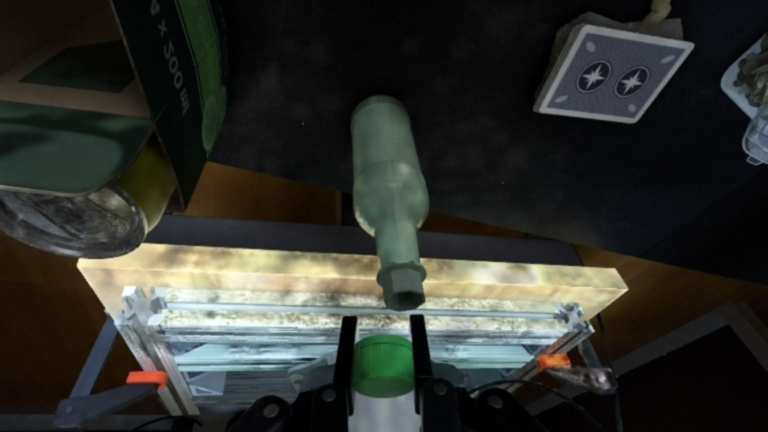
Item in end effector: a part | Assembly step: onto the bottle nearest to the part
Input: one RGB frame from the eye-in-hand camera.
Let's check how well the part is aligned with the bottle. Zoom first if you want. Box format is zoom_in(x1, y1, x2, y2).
zoom_in(300, 230, 480, 410)
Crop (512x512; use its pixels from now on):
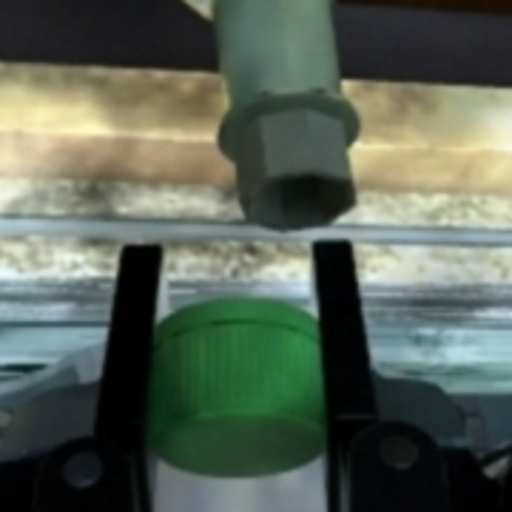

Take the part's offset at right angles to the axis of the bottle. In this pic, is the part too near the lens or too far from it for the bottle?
Too near

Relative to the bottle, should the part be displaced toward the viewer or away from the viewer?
Away from the viewer

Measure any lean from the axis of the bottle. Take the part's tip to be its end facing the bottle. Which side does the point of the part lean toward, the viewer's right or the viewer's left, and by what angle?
The viewer's right, 3°

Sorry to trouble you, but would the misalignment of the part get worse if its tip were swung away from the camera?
Yes

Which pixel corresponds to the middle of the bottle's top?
[298, 202]

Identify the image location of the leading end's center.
[238, 338]

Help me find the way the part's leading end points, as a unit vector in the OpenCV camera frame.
[-0.02, -0.70, 0.72]

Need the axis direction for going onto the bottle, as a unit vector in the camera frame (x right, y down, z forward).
[-0.09, -0.72, 0.69]

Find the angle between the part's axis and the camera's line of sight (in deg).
65

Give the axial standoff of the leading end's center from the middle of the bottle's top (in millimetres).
25

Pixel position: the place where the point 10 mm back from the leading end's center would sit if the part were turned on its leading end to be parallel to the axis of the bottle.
[244, 407]

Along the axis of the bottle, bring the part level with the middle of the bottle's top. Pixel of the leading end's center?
[225, 191]
